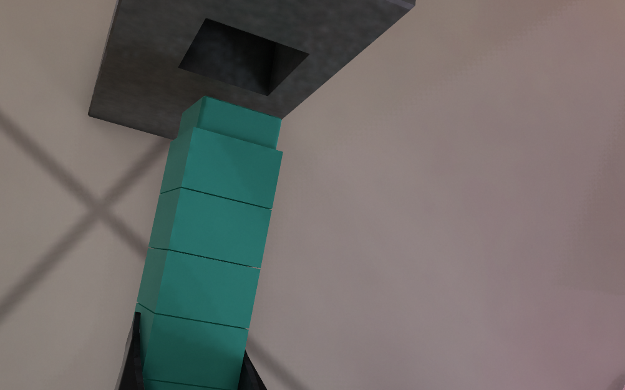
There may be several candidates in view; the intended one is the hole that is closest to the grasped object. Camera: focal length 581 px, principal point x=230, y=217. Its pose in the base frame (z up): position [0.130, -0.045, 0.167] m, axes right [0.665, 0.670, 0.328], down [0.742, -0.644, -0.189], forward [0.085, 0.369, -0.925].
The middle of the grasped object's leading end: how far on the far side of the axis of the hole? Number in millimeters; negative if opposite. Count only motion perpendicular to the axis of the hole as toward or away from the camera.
+9.2
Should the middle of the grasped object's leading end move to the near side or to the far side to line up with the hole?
Near side
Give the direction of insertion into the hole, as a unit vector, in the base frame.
[-0.58, 0.82, 0.00]
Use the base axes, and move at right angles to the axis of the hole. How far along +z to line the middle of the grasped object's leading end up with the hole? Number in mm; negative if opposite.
+8.9
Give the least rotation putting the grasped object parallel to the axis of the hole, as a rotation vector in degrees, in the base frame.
[-7, -5, -1]
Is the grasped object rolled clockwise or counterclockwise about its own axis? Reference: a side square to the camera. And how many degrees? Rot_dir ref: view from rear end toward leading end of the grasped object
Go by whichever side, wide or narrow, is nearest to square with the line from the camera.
Clockwise, 16°
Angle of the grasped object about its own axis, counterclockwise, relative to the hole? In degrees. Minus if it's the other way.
-2
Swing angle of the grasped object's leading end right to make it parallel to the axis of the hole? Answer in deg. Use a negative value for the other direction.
-1
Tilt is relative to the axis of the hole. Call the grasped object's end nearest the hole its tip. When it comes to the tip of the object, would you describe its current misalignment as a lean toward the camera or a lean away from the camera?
Toward
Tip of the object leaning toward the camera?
Yes
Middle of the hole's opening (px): x=240, y=61
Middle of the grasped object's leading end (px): x=230, y=115
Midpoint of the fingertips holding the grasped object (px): x=182, y=332
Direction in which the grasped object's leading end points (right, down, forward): [0.19, -0.98, 0.10]
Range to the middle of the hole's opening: 13.2 cm
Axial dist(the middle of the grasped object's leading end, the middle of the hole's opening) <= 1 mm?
No
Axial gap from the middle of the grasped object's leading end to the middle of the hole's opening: 8.8 mm
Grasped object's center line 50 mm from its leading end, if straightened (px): x=191, y=333
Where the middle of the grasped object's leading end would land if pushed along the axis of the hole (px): x=236, y=81
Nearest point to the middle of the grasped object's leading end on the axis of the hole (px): x=233, y=97
